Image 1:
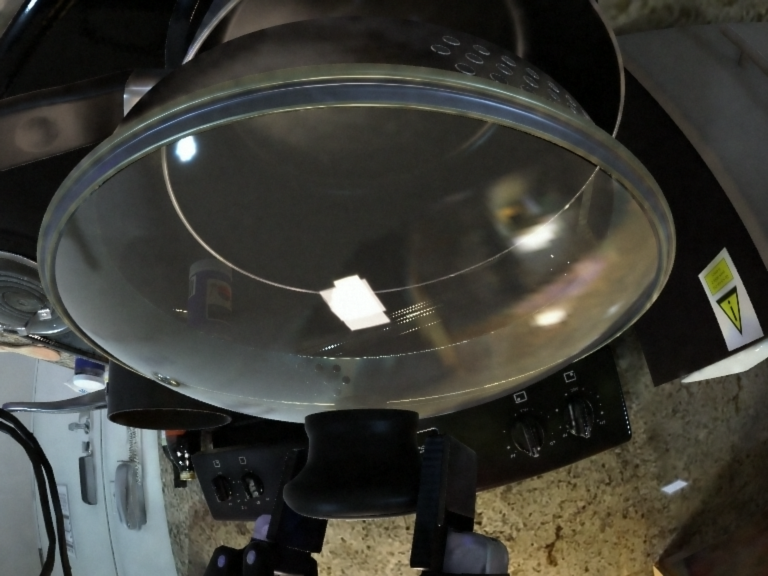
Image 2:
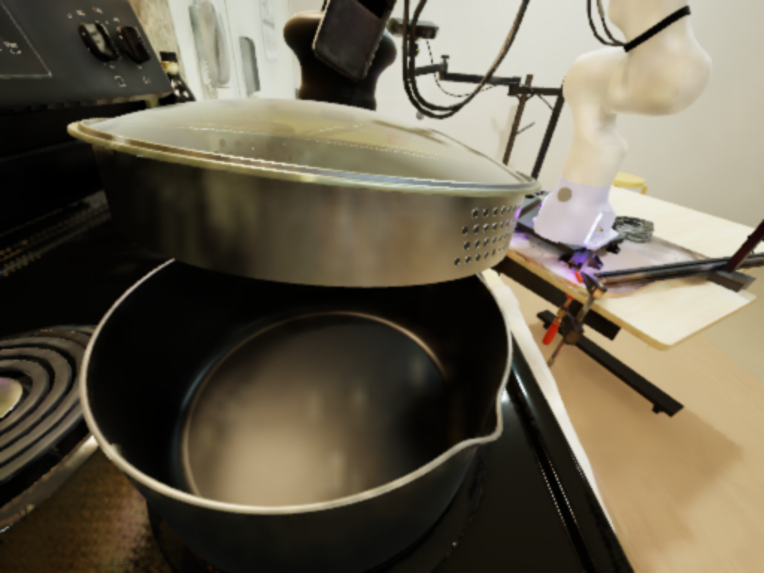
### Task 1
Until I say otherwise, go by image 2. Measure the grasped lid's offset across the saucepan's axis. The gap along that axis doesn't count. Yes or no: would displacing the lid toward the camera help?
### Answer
Yes
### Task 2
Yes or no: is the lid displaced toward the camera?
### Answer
No
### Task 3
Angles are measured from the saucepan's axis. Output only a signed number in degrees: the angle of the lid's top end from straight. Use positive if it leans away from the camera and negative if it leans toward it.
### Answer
7.3
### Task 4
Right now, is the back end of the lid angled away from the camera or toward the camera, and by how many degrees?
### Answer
Away from the camera, 7.3 degrees
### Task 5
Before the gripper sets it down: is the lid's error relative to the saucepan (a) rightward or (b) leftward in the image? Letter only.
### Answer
a
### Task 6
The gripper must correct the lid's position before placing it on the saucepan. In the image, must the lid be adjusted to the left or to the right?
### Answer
To the left
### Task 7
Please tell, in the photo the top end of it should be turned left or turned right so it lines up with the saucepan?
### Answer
left
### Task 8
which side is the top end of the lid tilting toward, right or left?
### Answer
right
